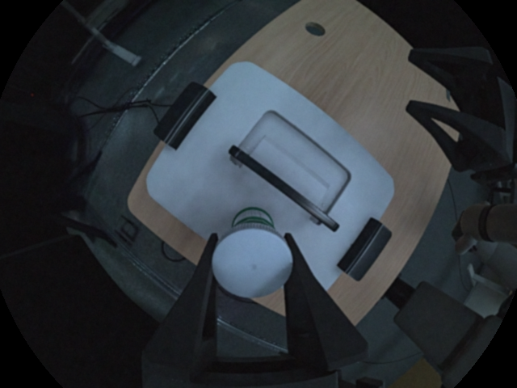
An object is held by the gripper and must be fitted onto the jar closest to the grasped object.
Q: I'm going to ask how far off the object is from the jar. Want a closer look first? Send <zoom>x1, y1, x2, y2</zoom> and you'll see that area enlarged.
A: <zoom>180, 190, 320, 330</zoom>
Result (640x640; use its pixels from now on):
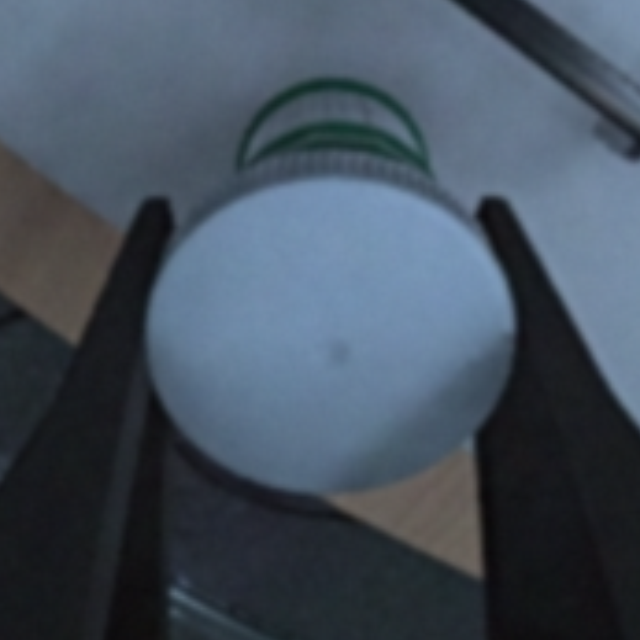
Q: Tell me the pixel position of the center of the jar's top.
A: [338, 254]
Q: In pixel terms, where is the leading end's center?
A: [329, 315]
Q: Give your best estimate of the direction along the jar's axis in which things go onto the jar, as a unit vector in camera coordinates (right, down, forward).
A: [-0.04, -0.08, 1.00]
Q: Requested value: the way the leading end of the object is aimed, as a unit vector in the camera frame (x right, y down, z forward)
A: [-0.06, -0.13, 0.99]
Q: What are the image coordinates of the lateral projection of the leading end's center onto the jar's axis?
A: [343, 334]
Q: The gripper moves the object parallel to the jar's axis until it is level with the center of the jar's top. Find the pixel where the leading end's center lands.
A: [326, 238]
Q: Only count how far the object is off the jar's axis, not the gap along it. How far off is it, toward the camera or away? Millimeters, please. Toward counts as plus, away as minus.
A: +2.6 mm
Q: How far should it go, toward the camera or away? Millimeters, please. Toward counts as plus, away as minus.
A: -2.6 mm
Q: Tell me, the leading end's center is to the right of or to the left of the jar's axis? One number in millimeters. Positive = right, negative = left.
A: -1.6
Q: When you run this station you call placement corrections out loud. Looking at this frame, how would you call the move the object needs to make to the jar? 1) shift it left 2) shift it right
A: 2
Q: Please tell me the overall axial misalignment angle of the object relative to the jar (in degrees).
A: 3
